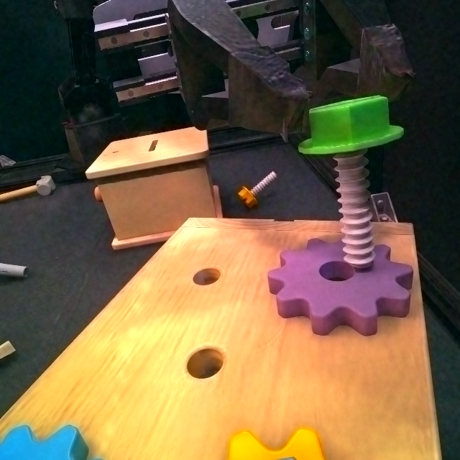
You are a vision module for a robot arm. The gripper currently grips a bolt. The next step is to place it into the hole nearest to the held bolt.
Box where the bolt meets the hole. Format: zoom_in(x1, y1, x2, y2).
zoom_in(300, 150, 460, 310)
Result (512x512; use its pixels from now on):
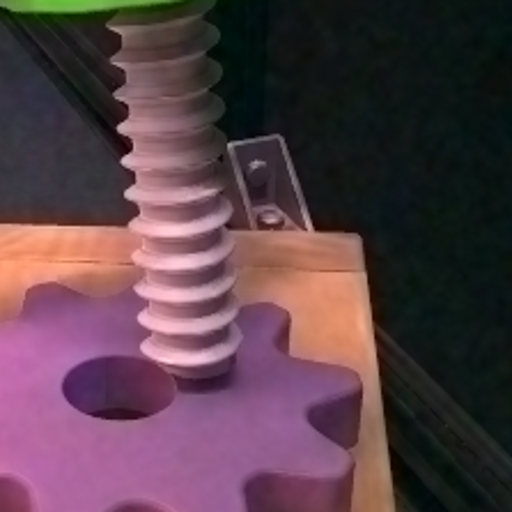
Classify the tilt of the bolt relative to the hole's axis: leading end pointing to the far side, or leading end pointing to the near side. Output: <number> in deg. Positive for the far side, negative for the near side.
-7
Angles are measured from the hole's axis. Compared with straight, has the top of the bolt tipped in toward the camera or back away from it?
It has tipped 7 degrees back away from the camera.
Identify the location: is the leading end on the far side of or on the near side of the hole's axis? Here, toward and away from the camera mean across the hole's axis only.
Far side
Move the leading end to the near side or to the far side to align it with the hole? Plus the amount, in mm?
Near side, 4 mm
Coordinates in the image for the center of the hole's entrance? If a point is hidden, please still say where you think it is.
(118, 386)
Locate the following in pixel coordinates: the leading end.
(188, 359)
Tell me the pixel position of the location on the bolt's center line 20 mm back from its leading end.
(174, 205)
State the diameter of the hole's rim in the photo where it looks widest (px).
113 px
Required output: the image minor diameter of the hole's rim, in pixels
64 px
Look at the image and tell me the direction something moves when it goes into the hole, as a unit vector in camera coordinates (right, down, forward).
[0.16, 0.87, 0.47]
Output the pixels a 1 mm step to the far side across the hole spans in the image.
4.9
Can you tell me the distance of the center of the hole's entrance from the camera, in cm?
14.7 cm
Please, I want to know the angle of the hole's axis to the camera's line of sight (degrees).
54°
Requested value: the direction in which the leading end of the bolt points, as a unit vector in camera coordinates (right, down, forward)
[0.20, 0.92, 0.34]
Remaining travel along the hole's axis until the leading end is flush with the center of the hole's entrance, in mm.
1 mm
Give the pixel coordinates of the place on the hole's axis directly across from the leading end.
(118, 376)
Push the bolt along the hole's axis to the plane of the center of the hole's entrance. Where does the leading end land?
(188, 368)
